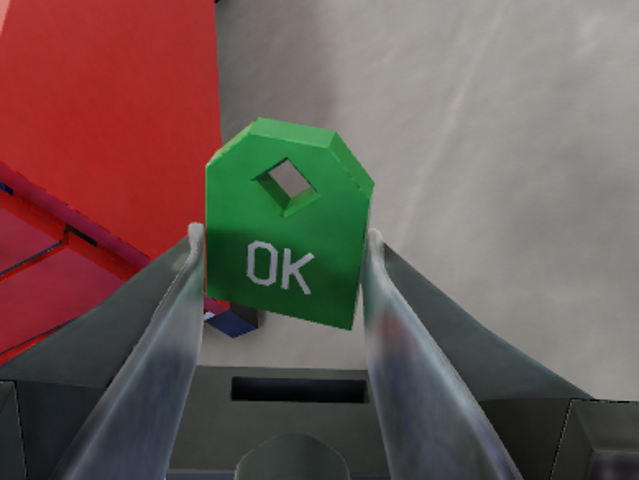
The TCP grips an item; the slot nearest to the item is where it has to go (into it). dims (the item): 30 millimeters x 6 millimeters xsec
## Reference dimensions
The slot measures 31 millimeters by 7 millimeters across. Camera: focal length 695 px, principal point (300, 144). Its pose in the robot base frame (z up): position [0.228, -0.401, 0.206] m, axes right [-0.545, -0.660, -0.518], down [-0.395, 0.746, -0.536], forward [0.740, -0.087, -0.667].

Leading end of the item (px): (281, 304)
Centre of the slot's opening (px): (300, 390)
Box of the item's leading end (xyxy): [205, 278, 356, 332]
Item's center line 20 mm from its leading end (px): (286, 224)
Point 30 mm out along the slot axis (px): (308, 282)
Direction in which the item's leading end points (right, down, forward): [-0.06, 0.86, 0.51]
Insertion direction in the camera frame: [-0.06, 0.90, 0.44]
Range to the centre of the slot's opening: 16.6 cm
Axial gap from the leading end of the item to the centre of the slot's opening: 28.2 mm
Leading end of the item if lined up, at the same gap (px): (308, 289)
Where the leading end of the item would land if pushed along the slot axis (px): (274, 407)
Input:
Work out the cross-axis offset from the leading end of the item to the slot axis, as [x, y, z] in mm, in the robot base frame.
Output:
[1.4, -5.5, -5.0]
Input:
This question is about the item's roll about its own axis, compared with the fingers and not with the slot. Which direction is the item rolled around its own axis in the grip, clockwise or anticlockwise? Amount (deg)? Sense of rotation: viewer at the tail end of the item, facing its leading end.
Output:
15 degrees clockwise
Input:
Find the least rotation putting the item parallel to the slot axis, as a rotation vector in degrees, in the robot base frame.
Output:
[2, 3, 3]
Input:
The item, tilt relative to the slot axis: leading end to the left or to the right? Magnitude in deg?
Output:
1 degree left
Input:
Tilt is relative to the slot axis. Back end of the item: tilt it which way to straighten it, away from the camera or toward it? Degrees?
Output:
Away from the camera, 5°
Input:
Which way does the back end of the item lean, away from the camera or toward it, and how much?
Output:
Toward the camera, 5 degrees.
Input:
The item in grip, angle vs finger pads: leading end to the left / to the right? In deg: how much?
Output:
0 degrees
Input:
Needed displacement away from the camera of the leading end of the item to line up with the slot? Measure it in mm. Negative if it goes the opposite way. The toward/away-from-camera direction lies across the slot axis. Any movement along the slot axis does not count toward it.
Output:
+5.5
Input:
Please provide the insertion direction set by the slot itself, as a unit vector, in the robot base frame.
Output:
[0.00, 0.67, -0.74]
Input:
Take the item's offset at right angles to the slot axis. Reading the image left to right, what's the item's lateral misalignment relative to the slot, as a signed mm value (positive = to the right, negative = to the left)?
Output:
-5.3 mm
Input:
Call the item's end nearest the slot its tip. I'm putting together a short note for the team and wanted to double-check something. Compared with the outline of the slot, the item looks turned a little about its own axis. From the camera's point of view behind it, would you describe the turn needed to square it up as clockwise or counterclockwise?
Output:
Counterclockwise
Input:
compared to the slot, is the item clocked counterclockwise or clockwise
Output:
clockwise
